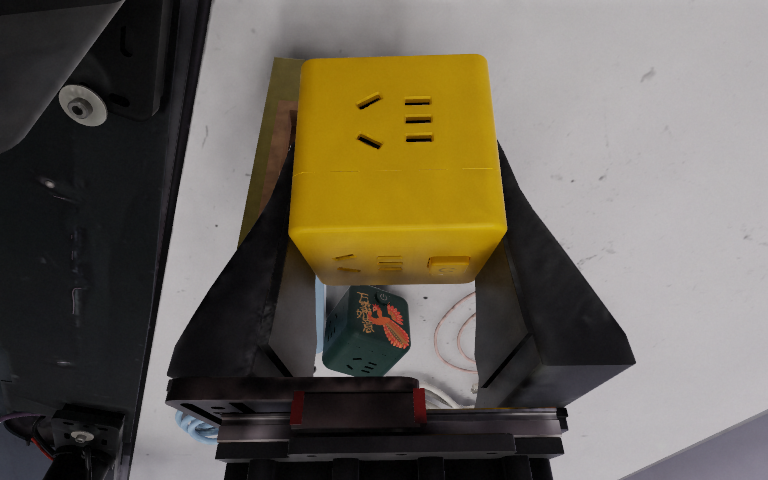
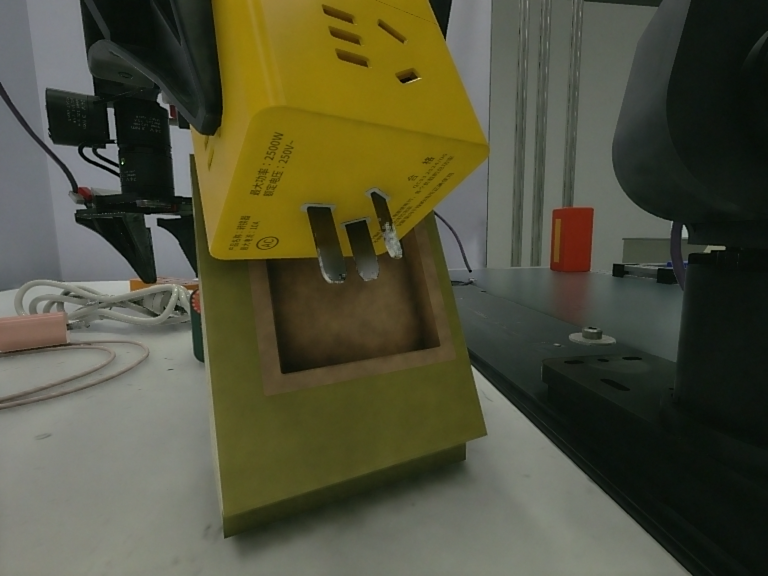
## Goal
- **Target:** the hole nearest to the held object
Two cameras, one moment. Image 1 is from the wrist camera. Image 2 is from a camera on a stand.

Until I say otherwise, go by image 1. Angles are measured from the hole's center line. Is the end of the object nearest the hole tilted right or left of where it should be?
right
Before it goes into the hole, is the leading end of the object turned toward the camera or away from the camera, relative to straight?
away
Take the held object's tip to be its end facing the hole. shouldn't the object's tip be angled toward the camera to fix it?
yes
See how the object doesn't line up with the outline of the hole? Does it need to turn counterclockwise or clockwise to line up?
clockwise
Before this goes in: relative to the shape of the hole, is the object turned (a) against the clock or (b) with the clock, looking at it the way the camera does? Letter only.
a
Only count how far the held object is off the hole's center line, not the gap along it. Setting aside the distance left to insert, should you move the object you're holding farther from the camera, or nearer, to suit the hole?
Farther
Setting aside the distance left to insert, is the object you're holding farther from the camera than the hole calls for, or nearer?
Nearer
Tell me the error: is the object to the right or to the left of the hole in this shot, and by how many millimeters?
To the right, 24 millimeters
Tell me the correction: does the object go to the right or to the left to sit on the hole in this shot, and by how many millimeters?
To the left, 24 millimeters
